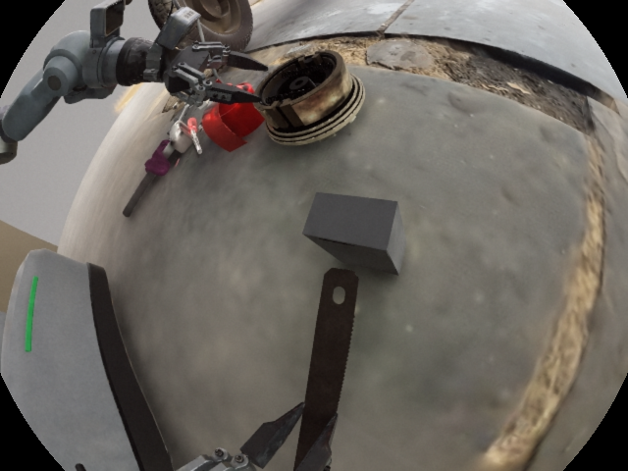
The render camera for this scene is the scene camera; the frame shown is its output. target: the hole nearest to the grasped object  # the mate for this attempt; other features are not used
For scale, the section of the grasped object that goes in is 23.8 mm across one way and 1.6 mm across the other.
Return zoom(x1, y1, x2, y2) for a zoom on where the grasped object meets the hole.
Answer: zoom(220, 210, 420, 410)
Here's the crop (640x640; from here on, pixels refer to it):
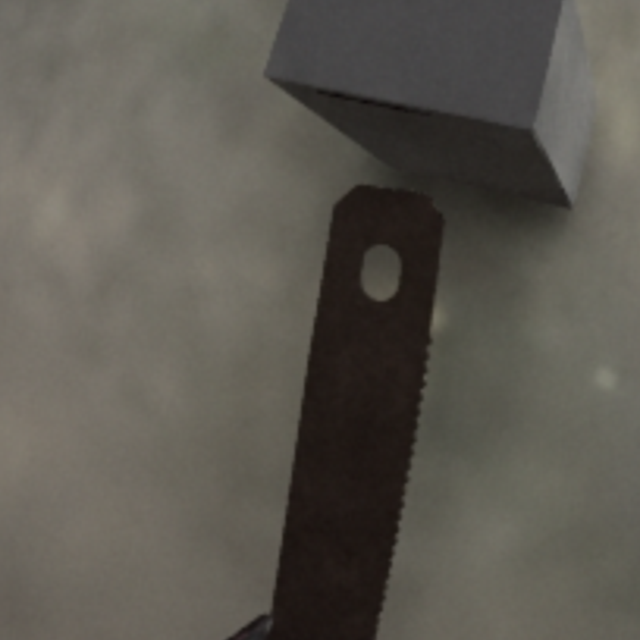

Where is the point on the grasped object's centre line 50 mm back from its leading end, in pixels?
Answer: (357,427)

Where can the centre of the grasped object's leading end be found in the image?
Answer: (392,188)

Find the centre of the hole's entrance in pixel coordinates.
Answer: (370,102)

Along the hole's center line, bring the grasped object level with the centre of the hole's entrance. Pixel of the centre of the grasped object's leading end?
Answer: (411,122)

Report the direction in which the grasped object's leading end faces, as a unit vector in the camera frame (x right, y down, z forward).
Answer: [0.13, -0.99, 0.10]

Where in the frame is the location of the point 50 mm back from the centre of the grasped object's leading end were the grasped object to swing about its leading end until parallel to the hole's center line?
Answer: (314,428)

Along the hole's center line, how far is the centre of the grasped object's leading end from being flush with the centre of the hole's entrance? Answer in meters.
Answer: 0.0138 m

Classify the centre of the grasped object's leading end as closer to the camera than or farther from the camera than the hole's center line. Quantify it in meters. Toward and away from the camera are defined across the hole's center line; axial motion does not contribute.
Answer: Hard to tell from this view: somewhere between 0.0010 m closer and 0.0110 m farther. A closer look or another angle would help.

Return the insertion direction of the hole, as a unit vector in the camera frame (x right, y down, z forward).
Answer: [0.31, -0.93, 0.21]

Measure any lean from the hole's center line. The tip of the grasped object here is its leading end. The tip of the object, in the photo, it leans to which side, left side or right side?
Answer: left

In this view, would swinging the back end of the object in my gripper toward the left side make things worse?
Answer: No

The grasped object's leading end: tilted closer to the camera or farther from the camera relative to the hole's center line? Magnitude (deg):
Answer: Closer, 8°

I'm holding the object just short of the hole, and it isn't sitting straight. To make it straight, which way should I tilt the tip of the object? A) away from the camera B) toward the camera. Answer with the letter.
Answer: A

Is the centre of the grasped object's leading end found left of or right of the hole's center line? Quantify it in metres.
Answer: Right, 0.0089 m

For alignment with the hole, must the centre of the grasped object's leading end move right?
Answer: No
